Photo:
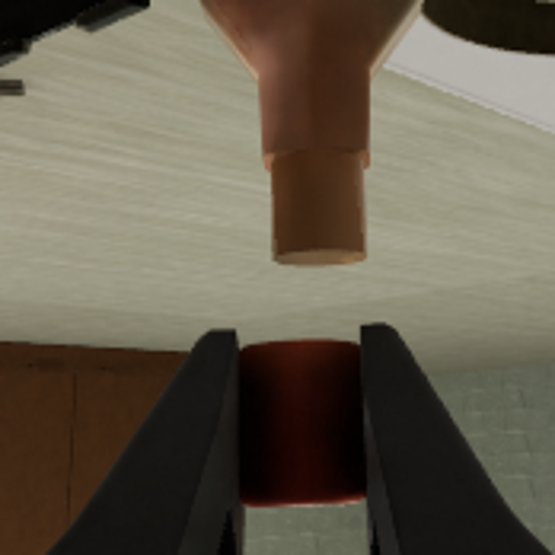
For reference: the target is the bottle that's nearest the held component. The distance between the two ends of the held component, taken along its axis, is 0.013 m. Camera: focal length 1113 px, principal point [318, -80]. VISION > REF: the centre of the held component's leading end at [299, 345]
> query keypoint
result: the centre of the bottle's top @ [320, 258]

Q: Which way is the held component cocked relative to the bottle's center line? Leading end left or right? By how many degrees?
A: 0°
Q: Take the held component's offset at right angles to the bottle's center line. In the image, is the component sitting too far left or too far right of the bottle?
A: Left
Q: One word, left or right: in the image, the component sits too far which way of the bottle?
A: left
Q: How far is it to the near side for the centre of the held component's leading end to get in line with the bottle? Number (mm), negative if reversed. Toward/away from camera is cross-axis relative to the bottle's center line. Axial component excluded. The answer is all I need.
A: +1.7
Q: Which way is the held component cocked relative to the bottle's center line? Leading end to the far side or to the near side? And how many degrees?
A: 0°
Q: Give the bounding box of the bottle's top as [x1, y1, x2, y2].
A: [272, 250, 368, 266]
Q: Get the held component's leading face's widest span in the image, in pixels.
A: 133
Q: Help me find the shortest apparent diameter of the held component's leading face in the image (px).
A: 14
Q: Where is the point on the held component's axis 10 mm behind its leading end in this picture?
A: [302, 462]
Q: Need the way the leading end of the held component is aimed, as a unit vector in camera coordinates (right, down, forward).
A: [-0.04, -0.89, 0.45]
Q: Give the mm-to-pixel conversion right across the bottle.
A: 10.4
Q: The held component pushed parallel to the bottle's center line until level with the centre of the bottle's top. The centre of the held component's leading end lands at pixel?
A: [297, 262]
